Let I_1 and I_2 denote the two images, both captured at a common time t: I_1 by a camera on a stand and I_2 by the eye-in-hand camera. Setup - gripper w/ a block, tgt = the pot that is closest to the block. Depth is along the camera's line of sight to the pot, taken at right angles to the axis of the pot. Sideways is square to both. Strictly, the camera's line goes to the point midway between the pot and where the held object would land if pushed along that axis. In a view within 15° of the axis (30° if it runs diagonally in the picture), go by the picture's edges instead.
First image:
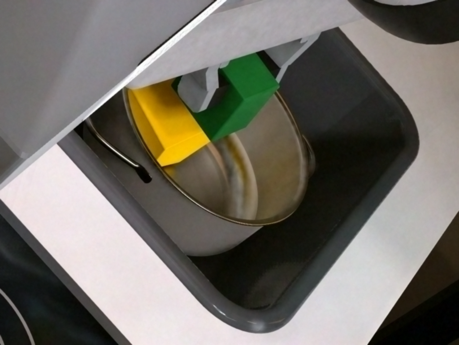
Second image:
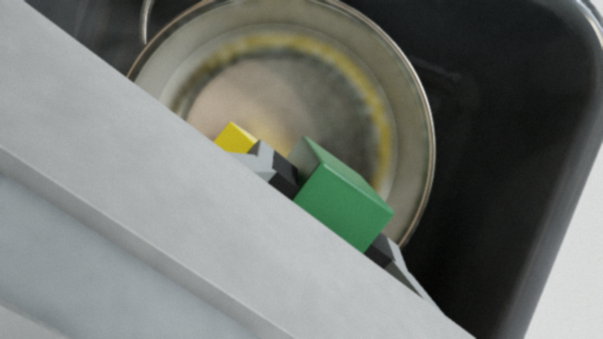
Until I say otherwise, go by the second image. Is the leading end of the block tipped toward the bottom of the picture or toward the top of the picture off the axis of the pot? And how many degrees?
up, 10°
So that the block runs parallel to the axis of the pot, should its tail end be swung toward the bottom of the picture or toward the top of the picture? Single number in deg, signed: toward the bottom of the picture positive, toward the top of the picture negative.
-10
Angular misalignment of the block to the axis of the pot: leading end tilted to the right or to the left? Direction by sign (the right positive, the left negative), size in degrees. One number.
-5
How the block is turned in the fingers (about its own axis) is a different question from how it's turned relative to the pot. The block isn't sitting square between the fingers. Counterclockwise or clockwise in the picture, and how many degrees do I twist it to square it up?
Clockwise, 3°
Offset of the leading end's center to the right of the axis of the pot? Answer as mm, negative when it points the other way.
9.4
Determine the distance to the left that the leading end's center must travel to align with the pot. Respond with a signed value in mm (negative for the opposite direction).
9.4
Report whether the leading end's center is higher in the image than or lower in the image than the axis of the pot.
lower
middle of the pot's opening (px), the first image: (218, 122)
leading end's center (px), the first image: (208, 106)
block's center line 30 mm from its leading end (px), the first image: (234, 72)
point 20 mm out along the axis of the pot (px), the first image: (242, 102)
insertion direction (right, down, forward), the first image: [-0.61, 0.49, 0.62]
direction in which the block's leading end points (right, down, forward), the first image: [-0.45, 0.52, 0.73]
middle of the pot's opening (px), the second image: (273, 155)
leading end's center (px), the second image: (300, 197)
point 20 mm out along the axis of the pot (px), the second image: (273, 158)
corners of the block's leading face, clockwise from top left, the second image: (302, 133), (361, 176), (299, 257), (239, 219)
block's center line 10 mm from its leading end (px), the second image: (304, 207)
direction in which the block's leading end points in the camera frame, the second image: [-0.13, -0.25, 0.96]
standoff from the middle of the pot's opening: 12.0 mm
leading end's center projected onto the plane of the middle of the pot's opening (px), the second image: (299, 193)
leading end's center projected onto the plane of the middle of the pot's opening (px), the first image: (194, 118)
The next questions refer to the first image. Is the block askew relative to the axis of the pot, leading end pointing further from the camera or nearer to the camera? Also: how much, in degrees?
further, 8°
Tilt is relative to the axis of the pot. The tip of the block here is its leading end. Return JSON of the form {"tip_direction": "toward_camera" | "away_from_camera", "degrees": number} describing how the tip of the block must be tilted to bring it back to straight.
{"tip_direction": "toward_camera", "degrees": 8}
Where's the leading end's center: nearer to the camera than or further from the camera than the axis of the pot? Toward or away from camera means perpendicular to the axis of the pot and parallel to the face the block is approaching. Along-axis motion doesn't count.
nearer
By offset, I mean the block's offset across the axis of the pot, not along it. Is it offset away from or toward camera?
Toward
